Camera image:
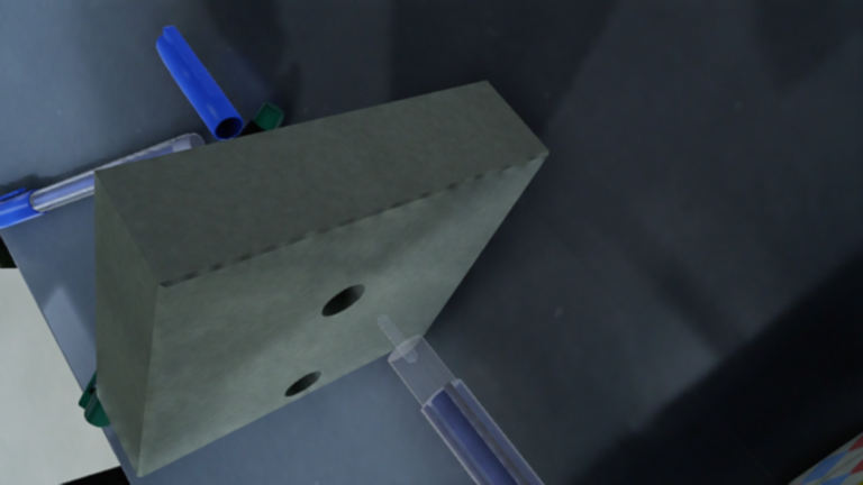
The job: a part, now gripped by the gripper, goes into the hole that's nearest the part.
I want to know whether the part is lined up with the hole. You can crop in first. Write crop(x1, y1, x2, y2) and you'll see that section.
crop(200, 145, 540, 485)
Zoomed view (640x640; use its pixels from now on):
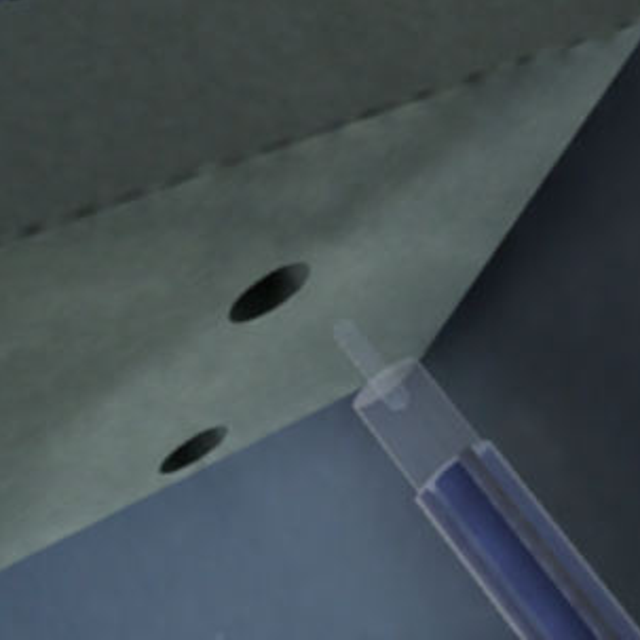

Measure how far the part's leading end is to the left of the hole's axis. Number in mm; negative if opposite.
-4.1

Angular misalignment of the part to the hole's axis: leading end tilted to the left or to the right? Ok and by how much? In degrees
3° left

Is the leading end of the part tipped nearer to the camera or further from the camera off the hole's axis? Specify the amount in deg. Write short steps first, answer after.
If it were straight, the part would be seen about 73° from end-on
It's seen about 71° from end-on
Its rear end leans 73 - 71 = 2° nearer to the camera, so its leading end points further from the camera
Answer: 2° further

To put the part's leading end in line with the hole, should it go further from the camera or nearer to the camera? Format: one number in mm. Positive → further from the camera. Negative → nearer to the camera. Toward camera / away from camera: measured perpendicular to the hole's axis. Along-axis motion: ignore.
10.7

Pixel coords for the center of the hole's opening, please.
[270, 293]

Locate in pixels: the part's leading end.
[338, 322]

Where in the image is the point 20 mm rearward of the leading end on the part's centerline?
[462, 482]

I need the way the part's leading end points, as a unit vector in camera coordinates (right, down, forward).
[-0.61, -0.71, 0.35]

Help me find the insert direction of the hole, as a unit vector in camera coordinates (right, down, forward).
[-0.57, -0.75, 0.33]

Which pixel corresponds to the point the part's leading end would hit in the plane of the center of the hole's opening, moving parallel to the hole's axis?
[282, 241]
